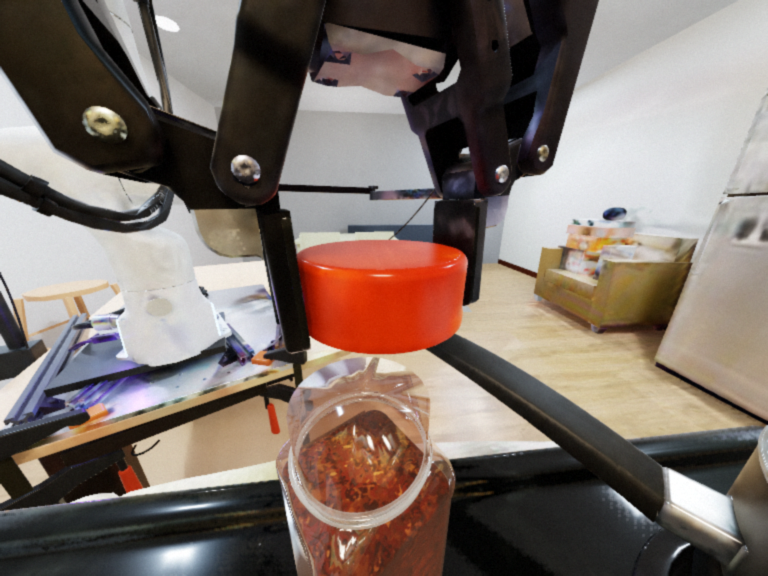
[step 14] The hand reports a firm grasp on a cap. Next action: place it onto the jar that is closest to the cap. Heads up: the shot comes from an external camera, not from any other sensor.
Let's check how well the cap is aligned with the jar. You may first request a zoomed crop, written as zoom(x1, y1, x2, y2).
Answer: zoom(170, 250, 480, 560)
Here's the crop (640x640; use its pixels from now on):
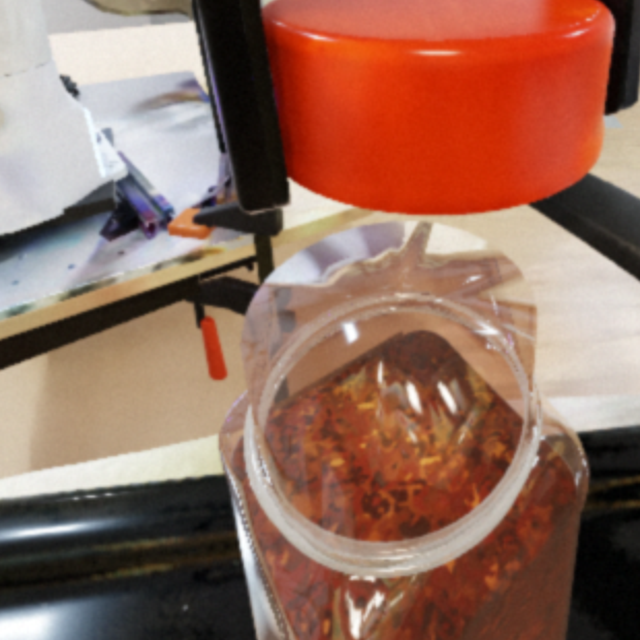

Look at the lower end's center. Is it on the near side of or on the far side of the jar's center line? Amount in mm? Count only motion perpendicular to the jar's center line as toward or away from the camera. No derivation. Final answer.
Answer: 8.6 mm to the far side

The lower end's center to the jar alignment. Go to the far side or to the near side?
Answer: Near side

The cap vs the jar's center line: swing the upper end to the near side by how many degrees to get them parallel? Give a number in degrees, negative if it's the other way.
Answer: 0

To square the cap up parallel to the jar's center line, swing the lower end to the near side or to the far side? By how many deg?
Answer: 0 deg
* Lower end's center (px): (436, 123)
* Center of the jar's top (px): (393, 301)
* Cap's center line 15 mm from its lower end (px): (436, 40)
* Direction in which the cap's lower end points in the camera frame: [0.00, 0.95, 0.32]
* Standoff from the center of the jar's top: 30.1 mm
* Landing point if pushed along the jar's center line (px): (437, 266)
